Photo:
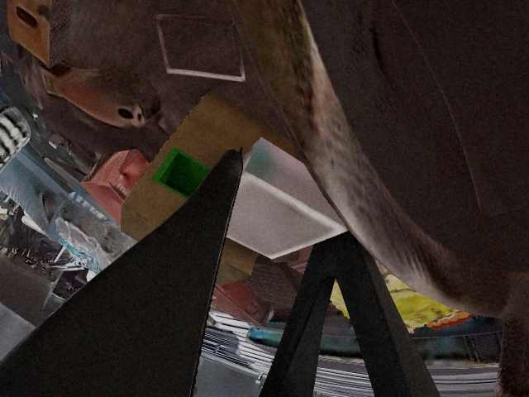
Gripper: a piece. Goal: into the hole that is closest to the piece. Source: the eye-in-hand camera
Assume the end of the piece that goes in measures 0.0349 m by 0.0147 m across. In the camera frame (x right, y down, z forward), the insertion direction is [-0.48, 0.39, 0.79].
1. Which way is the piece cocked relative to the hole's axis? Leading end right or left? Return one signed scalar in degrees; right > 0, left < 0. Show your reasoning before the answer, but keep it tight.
Leading end at (240, 228)
30 mm back along its center line: (280, 202)
If it were straight, that would be at (279, 199)
The difference has a component of 1.3 px right
At about 2.81 px/mm, that's 1.3 / 2.81 = 0.5 mm
Its rear end leans asin(0.5 / 30) = 1° that way, so its leading end points left
So: -1
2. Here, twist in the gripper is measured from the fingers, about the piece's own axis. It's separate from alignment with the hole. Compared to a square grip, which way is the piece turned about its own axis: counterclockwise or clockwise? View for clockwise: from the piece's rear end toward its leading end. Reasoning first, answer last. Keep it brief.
Across its leading end, its midline runs from (203, 205) to (274, 248)
Square in the fingers, that would run from (202, 208) to (275, 245)
So it's rolled about 4° clockwise
So: clockwise
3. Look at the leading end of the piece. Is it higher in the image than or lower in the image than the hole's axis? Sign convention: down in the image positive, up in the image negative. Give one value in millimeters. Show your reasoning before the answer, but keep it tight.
Leading end at (240, 228), hole at (206, 188)
Gap along the axis ≈ 6.1 mm
Pushed straight in, it lands at (234, 232)
Its miss has a component of 37.7 px down in the image
Scale that way ≈ 2.16 px/mm
Offset = 37.7 / 2.16 = 17.5 mm
So: 17.5
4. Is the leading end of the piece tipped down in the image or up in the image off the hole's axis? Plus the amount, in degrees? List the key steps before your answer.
Leading end at (240, 228)
30 mm back along its center line: (280, 202)
If it were straight, that would be at (279, 199)
The difference has a component of 2.5 px down in the image
At about 2.88 px/mm, that's 2.5 / 2.88 = 0.9 mm
Its rear end leans asin(0.9 / 30) = 2° that way, so its leading end points up in the image
So: 2 degrees up
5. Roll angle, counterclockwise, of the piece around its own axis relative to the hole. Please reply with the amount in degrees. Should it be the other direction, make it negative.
-1
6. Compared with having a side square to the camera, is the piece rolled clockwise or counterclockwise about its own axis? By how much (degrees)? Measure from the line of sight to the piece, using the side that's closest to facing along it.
30 degrees counterclockwise
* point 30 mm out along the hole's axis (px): (232, 151)
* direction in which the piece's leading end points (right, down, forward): [-0.49, 0.36, 0.79]
